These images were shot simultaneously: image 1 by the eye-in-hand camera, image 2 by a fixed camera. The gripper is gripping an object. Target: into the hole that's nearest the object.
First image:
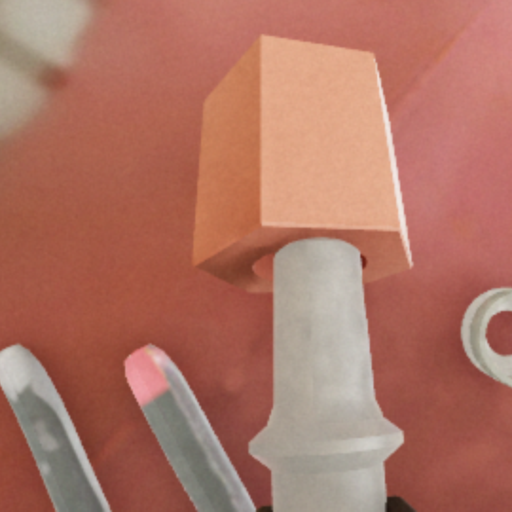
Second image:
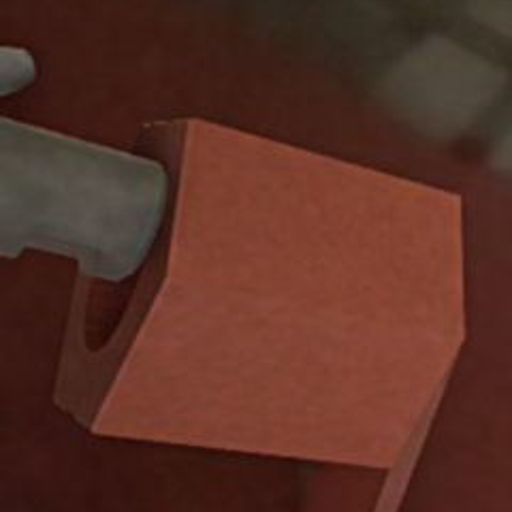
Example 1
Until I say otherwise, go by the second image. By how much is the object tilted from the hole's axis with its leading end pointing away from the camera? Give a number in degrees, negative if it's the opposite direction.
0.8
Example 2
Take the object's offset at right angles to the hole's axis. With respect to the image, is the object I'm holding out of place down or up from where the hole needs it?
up
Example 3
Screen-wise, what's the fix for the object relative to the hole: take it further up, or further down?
Take it further down on the screen.
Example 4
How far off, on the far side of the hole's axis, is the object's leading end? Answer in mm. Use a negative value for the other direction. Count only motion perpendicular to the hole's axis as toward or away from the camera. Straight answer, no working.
-8.8
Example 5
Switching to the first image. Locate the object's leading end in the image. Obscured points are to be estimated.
(317, 253)
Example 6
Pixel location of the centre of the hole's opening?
(310, 267)
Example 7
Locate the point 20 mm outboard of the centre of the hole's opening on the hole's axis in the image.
(315, 364)
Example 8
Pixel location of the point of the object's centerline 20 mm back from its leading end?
(322, 362)
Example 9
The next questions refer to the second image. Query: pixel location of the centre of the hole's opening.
(118, 263)
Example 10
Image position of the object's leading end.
(143, 222)
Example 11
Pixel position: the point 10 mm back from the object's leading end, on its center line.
(64, 202)
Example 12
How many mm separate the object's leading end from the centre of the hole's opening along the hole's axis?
0.7 mm
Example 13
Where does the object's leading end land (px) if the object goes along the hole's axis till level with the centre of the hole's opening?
(148, 224)
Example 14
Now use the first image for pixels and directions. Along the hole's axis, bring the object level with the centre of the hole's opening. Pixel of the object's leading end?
(316, 249)
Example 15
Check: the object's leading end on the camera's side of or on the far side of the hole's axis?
camera's side
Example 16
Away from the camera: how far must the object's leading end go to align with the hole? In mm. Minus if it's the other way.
10.6
